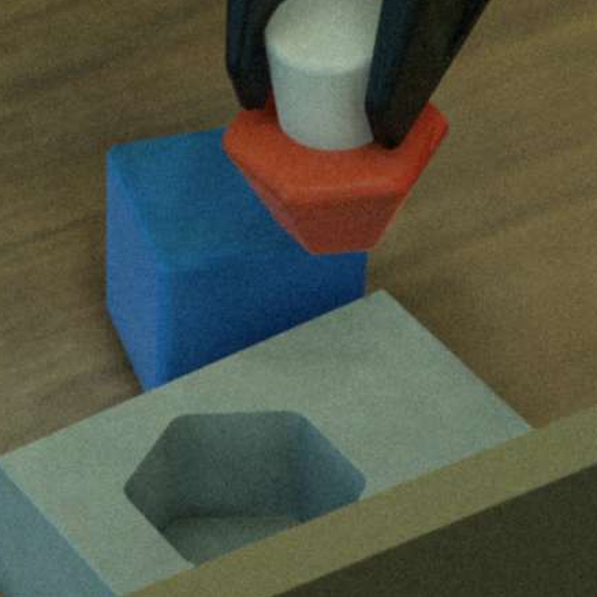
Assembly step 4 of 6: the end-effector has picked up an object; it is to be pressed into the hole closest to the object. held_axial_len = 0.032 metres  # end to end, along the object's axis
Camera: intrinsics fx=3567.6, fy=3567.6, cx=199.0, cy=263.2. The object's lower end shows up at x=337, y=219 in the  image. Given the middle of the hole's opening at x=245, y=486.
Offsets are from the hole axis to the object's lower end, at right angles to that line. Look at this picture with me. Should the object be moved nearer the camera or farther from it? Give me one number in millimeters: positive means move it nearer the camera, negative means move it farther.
+24.8 mm
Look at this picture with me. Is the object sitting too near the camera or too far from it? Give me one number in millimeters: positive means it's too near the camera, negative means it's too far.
-24.8 mm
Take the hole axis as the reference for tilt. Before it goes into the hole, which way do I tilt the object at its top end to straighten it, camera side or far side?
Far side
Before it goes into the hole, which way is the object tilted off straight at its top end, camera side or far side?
Camera side
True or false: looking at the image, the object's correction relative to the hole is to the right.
False
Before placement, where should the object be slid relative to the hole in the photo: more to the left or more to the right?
It should be slid more to the left.
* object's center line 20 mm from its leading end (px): x=334, y=100
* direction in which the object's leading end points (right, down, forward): [0.05, 0.74, 0.67]
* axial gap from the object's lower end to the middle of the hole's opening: 24.9 mm
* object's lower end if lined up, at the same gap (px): x=251, y=342
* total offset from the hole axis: 26.8 mm
